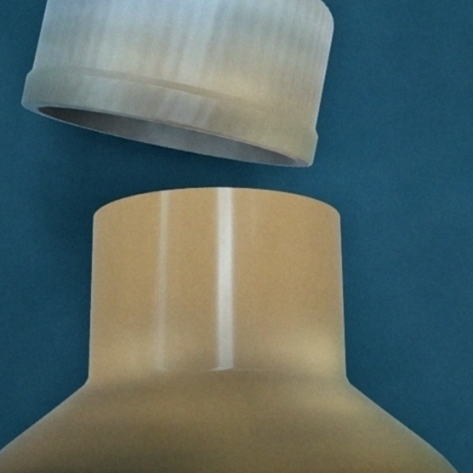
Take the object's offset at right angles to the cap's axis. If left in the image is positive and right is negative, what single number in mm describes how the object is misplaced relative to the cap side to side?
-9.0 mm

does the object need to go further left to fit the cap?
yes

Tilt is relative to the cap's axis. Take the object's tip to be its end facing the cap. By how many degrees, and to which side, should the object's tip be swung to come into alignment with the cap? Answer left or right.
11 degrees, right

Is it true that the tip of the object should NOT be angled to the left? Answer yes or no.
yes

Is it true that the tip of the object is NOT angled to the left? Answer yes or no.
no

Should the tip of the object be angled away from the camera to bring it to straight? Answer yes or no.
no

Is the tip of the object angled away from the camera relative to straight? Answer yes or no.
yes

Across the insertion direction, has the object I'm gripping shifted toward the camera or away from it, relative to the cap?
It has shifted toward the camera.

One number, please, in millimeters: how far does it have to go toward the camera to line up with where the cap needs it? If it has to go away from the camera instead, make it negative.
-2.5 mm

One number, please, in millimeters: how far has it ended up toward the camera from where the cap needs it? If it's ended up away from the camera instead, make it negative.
+2.5 mm
